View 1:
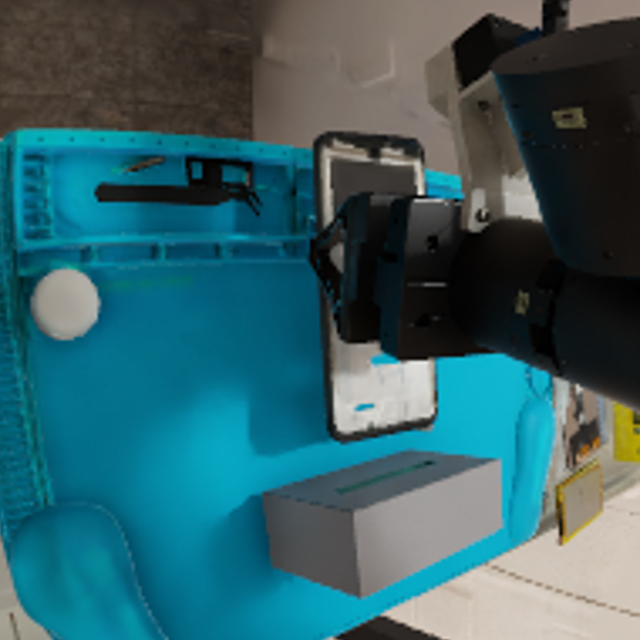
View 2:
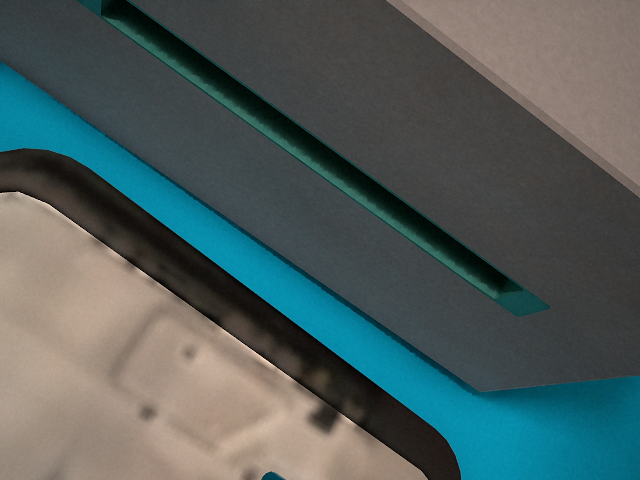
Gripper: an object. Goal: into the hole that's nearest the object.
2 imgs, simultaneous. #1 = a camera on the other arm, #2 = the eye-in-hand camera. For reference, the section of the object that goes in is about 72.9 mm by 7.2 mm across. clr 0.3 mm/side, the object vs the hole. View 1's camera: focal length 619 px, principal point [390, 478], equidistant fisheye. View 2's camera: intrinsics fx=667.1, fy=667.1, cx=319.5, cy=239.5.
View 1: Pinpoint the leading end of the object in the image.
[386, 434]
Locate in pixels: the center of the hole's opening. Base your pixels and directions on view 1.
[389, 475]
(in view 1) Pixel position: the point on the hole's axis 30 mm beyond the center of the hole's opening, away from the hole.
[385, 424]
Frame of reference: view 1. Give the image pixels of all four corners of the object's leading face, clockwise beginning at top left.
[333, 443], [426, 425], [434, 426], [341, 445]
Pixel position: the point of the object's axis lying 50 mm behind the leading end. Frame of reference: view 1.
[380, 344]
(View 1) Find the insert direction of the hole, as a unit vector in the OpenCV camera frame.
[0.07, 0.97, 0.24]
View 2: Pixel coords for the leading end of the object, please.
[269, 312]
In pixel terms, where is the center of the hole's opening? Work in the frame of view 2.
[316, 155]
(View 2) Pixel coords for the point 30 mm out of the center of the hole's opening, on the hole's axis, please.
[204, 326]
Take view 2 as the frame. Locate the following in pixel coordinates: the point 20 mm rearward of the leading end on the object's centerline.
[180, 459]
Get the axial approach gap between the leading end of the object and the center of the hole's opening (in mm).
25 mm
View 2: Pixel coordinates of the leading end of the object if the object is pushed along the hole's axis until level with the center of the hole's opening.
[360, 164]
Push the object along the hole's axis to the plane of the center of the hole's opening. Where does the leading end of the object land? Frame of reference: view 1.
[389, 478]
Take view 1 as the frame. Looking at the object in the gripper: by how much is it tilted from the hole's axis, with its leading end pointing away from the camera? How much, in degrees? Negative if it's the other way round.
1
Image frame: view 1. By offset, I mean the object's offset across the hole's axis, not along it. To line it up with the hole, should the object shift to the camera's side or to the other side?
the other side
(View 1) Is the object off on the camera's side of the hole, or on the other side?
the camera's side
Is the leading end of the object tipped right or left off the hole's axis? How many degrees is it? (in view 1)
0°
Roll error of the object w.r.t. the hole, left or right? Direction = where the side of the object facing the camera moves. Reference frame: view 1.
Left
